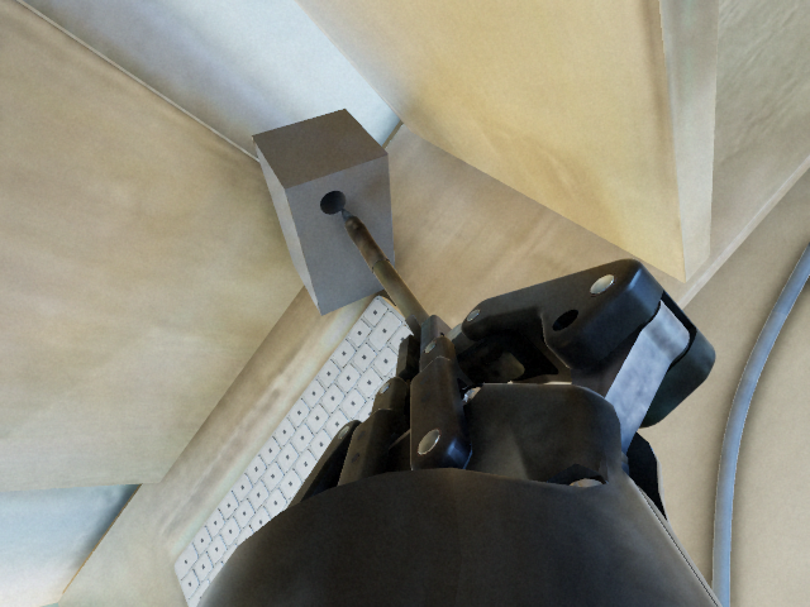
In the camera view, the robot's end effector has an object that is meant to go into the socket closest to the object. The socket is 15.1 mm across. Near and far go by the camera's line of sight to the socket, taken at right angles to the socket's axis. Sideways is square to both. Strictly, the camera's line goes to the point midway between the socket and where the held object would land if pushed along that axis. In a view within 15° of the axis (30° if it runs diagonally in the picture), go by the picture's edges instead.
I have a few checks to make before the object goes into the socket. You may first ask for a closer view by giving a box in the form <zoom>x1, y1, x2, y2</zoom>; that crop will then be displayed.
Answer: <zoom>290, 150, 420, 280</zoom>
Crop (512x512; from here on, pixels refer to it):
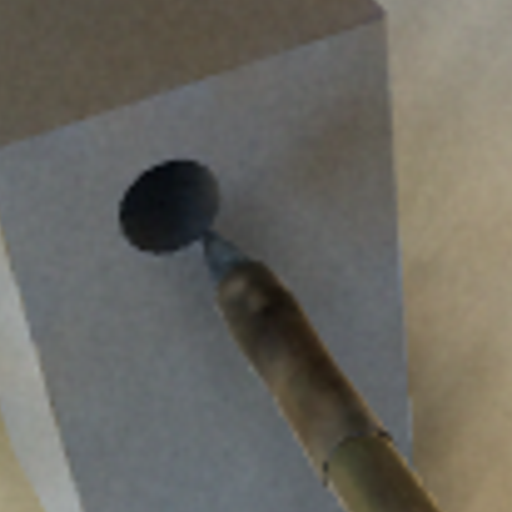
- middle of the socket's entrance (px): [170, 207]
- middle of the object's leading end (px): [208, 235]
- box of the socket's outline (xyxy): [119, 159, 221, 254]
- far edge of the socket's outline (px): [195, 242]
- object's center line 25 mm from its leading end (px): [280, 341]
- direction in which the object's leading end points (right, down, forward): [-0.47, -0.68, 0.56]
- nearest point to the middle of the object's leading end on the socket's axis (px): [173, 211]
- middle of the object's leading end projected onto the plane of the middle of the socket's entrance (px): [205, 231]
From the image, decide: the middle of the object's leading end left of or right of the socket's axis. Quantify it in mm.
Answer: 2 mm right
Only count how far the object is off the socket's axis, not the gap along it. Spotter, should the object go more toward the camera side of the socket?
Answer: Yes
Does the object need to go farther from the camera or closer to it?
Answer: Closer to the camera, by 7 mm.
